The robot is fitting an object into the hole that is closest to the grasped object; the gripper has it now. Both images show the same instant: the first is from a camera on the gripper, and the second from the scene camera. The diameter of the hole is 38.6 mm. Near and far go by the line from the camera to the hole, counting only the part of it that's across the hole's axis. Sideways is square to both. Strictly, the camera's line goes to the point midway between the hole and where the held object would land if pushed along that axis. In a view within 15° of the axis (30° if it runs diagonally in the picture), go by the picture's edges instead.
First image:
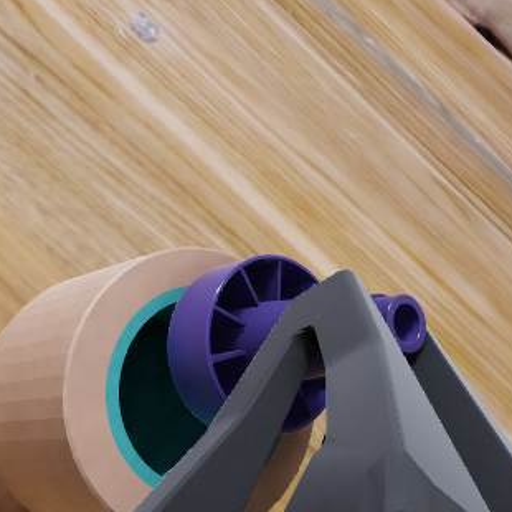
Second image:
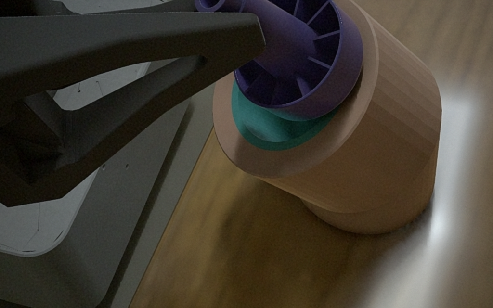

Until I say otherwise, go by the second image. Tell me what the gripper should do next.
Swing the object's back end 4 deg farther from the camera, pivoting on its leading end. Shift the object 7.7 mm down in the image and 6.5 mm farther from the camera. Then guide it straight in.

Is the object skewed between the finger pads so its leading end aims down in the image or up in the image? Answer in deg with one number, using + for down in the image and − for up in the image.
-1

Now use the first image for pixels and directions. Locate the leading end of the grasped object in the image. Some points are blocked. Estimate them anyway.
[231, 349]

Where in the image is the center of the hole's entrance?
[203, 390]

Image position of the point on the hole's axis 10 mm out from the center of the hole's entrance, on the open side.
[230, 387]

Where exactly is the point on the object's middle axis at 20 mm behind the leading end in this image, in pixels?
[294, 340]

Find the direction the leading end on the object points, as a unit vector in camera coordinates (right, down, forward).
[-0.72, 0.19, 0.67]

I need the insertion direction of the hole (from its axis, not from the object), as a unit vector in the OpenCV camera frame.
[-0.66, 0.19, 0.72]

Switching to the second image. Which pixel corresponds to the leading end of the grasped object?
[312, 66]

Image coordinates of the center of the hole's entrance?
[288, 81]

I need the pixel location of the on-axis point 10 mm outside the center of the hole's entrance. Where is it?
[269, 68]

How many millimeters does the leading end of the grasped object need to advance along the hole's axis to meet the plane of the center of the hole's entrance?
2.0 mm

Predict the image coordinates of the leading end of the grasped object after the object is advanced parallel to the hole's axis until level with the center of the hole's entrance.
[316, 68]

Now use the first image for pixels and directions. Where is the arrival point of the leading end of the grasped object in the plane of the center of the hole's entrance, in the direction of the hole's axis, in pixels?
[226, 350]

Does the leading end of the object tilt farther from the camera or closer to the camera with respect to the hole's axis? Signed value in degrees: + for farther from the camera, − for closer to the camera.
-4

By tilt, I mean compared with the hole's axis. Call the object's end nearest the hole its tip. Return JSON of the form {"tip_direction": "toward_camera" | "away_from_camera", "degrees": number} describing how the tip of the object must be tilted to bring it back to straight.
{"tip_direction": "away_from_camera", "degrees": 4}
